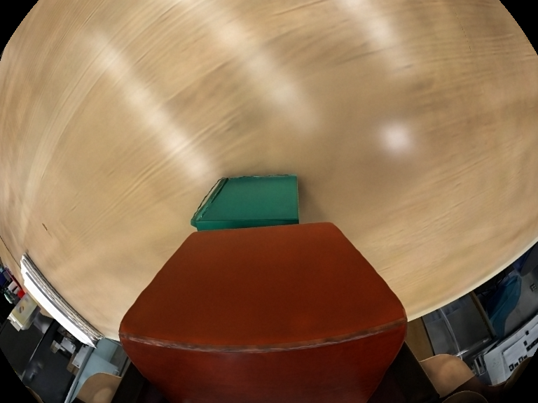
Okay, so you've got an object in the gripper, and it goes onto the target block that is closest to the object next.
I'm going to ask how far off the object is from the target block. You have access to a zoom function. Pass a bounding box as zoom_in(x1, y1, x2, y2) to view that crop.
zoom_in(120, 103, 420, 403)
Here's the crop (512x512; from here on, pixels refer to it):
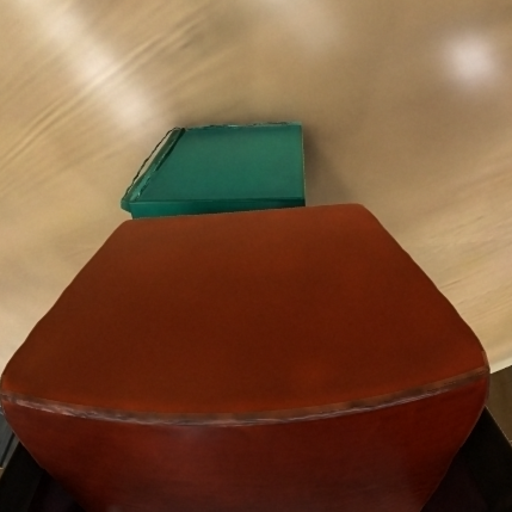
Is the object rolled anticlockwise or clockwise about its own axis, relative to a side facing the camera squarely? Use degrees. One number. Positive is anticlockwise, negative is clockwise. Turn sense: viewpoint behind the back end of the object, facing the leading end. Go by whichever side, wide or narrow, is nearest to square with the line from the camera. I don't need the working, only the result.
3
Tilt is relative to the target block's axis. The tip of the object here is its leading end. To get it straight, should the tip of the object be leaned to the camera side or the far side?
Lean it 16° to the camera side.
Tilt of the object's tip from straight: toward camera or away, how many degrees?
Away, 16°
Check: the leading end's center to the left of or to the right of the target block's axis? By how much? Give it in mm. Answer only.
right, 9 mm
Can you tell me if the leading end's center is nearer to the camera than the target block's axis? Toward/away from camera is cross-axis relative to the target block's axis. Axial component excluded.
yes
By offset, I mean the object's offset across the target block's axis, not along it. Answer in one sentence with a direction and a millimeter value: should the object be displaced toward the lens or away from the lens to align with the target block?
It should be displaced 3 mm away from the lens.
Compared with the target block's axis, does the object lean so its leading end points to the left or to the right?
left
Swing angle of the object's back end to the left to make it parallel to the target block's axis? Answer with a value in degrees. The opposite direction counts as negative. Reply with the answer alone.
4
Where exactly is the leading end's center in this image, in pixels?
(250, 310)
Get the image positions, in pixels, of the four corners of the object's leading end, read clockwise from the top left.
(122, 217), (361, 199), (350, 370), (165, 382)
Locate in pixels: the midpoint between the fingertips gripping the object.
(250, 371)
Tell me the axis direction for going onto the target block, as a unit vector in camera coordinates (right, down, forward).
[0.09, -0.47, 0.88]
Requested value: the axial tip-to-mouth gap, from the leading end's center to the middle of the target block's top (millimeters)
15 mm
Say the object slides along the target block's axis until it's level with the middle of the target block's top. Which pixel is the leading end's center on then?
(255, 266)
